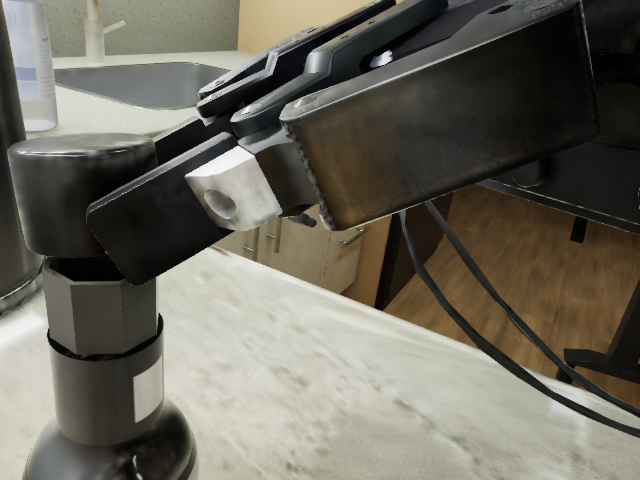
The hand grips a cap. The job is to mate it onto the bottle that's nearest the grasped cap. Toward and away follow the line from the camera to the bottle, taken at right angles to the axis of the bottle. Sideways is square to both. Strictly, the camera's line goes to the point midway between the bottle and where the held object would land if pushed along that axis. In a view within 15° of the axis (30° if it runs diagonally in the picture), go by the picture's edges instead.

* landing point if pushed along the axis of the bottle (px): [100, 251]
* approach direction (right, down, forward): [-0.12, 0.90, 0.42]
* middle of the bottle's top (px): [103, 258]
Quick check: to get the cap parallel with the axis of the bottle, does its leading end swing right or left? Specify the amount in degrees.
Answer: left, 4°
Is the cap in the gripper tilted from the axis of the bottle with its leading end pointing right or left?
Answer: right
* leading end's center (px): [99, 235]
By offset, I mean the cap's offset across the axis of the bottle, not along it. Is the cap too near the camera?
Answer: No
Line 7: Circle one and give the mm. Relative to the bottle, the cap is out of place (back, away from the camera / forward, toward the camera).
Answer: Back, away from the camera, 3.6 mm
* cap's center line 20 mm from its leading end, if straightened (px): [94, 161]
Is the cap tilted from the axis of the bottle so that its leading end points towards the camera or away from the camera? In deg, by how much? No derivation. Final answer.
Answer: towards, 7°
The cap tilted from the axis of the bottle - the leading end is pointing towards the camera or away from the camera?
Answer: towards
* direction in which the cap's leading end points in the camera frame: [0.00, 0.94, 0.34]
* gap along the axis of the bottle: 4.9 mm
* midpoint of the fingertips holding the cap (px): [102, 226]
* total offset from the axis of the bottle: 3.7 mm
